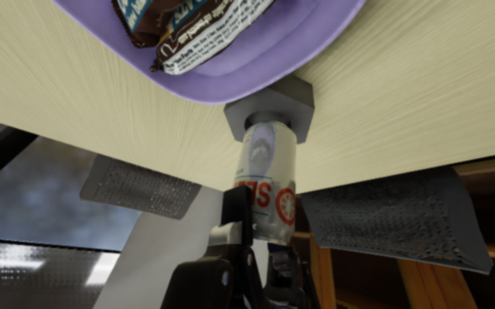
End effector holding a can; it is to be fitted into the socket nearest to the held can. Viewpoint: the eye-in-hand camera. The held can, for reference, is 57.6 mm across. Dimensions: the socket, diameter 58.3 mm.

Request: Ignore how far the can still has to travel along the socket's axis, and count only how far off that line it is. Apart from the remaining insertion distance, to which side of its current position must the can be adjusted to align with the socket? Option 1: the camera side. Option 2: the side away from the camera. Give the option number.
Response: 2
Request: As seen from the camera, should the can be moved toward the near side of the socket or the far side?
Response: far
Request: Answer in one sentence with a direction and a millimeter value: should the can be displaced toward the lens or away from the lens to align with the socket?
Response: It should be displaced 8.0 mm away from the lens.
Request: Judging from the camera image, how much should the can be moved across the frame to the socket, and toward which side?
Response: 4.7 mm toward the left
